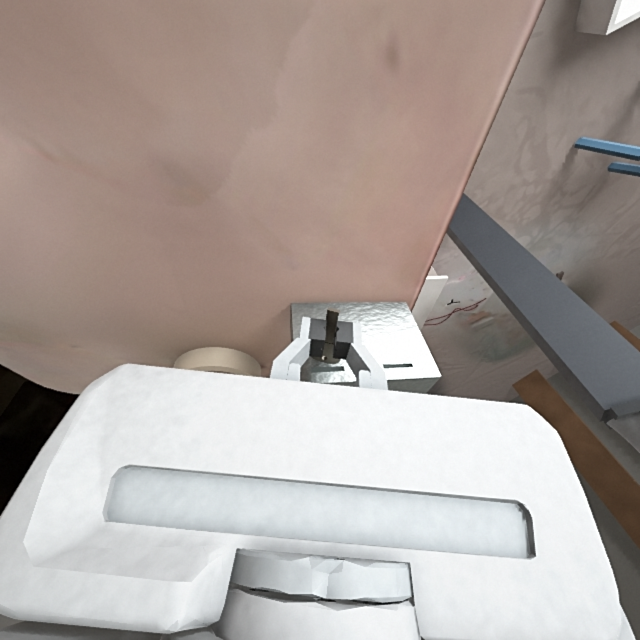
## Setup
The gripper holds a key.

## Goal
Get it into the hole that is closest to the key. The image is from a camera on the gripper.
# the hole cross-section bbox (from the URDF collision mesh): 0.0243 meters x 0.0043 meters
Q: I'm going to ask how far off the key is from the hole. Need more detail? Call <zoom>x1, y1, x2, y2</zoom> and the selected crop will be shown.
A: <zoom>270, 290, 370, 390</zoom>
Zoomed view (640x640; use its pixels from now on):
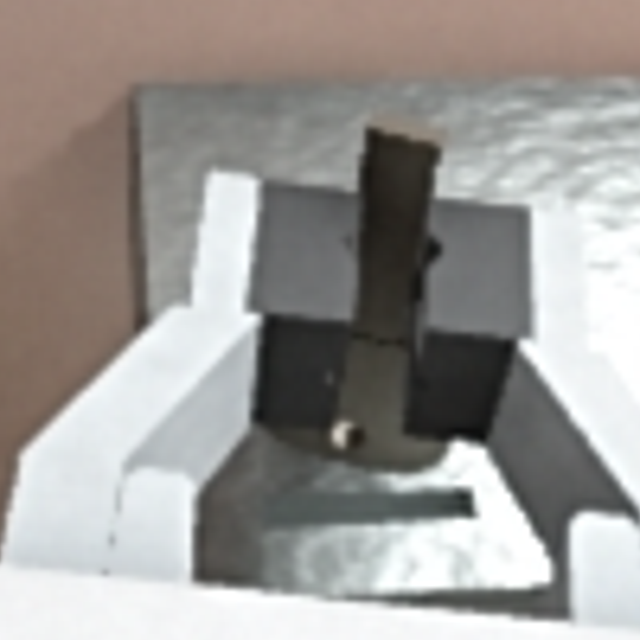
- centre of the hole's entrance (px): [371, 507]
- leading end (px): [344, 452]
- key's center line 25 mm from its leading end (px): [369, 321]
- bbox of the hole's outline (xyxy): [261, 486, 480, 530]
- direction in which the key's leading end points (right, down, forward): [-0.09, 0.65, 0.75]
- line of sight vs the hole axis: 32°
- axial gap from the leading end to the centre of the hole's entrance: 1.9 mm
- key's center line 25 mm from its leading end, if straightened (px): [372, 319]
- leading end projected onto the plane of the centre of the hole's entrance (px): [342, 461]
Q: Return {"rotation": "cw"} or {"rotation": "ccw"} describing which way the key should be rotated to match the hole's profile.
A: {"rotation": "ccw"}
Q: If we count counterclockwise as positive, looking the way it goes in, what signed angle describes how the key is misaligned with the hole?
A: -21°
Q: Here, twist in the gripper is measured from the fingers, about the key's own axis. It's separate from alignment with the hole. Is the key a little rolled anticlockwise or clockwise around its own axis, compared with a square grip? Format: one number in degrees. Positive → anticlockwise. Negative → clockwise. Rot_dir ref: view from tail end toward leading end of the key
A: -10
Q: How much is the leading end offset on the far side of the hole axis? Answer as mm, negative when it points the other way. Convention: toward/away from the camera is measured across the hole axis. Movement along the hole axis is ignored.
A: 5.0
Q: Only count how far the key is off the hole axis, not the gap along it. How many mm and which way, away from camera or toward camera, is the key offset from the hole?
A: 5.0 mm away from the camera.
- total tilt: 1°
